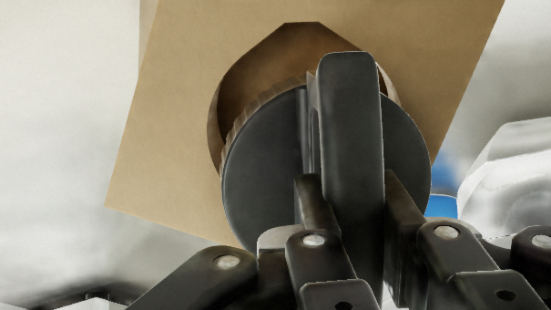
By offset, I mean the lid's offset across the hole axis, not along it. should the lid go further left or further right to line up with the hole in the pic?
further left
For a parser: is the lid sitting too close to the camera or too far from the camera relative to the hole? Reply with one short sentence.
It is too far from the camera.
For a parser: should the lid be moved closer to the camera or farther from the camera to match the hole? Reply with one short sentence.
It should be moved closer to the camera.
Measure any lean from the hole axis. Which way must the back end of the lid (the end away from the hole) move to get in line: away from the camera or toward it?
Away from the camera
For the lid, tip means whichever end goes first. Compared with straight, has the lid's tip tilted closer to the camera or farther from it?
Farther from the camera.
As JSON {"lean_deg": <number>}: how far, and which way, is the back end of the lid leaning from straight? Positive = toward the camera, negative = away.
{"lean_deg": 1.5}
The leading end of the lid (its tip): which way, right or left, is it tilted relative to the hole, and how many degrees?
Left, 6.6°
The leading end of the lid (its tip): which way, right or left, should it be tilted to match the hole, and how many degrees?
Right, 6.6°
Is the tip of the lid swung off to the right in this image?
No.
